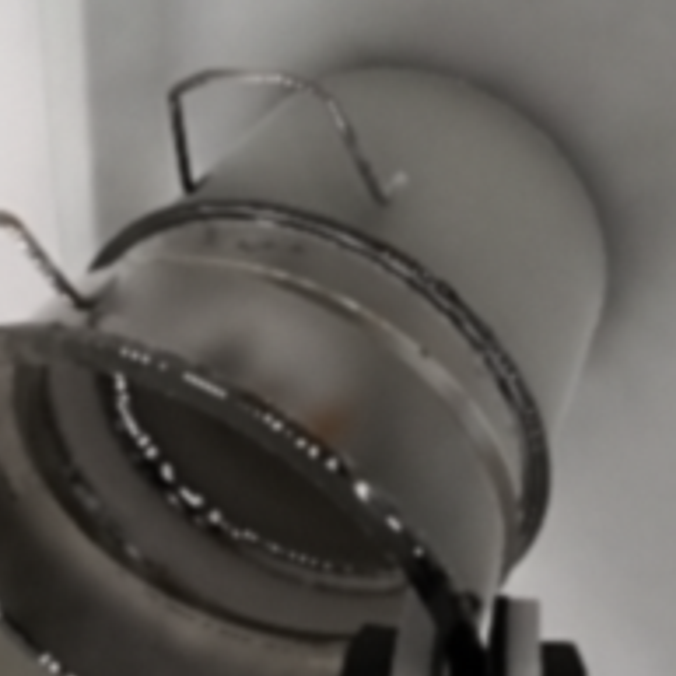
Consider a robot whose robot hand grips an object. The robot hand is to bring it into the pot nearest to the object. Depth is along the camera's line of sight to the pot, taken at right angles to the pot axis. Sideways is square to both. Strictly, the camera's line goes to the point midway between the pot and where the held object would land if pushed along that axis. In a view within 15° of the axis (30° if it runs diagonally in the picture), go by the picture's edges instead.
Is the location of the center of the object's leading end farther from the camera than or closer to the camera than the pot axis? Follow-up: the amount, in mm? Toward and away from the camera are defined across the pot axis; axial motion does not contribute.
Closer, 8 mm
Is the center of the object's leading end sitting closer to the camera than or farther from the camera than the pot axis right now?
Closer
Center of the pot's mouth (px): (291, 435)
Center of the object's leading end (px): (297, 419)
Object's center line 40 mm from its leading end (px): (188, 584)
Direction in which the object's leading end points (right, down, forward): [0.34, -0.61, 0.72]
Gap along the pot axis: 3 mm
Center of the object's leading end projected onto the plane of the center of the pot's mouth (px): (305, 407)
